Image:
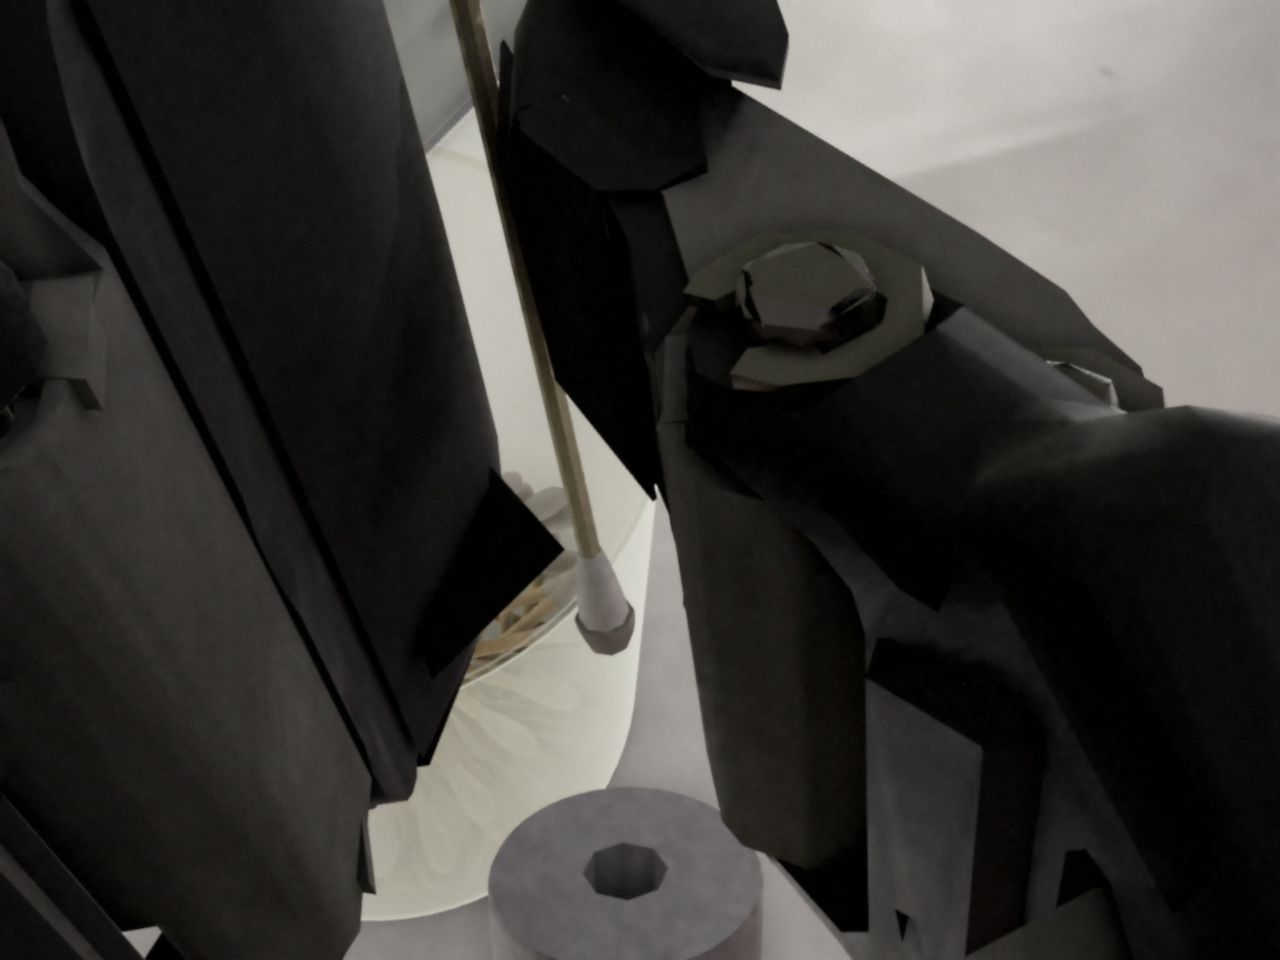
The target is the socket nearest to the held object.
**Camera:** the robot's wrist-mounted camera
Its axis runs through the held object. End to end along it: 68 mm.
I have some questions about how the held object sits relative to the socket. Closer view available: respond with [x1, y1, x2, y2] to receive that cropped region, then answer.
[340, 260, 1040, 960]
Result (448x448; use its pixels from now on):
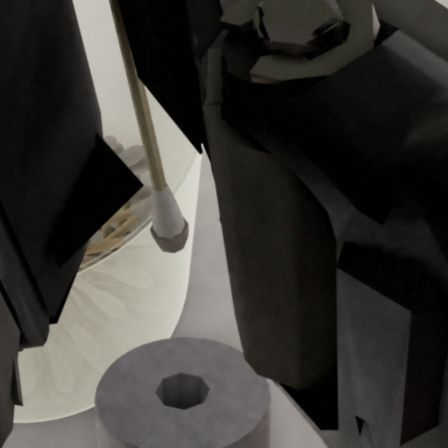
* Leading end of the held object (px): [173, 247]
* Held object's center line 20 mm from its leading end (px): [151, 149]
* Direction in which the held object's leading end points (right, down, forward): [0.14, 0.76, 0.64]
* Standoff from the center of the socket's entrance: 24 mm
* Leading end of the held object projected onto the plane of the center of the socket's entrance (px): [177, 373]
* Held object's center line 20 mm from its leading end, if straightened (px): [170, 127]
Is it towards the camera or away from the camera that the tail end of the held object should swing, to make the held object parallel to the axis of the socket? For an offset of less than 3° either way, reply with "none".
Away
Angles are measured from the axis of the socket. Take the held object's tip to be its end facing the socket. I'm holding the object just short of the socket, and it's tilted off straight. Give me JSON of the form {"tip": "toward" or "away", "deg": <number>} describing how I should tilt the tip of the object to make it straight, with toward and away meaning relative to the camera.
{"tip": "toward", "deg": 15}
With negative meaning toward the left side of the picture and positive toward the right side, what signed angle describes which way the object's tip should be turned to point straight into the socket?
-8°
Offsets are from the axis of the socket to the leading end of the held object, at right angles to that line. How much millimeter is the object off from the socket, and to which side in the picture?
1 mm to the left
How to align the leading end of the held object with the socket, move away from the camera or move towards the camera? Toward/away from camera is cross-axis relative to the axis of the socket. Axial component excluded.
Towards
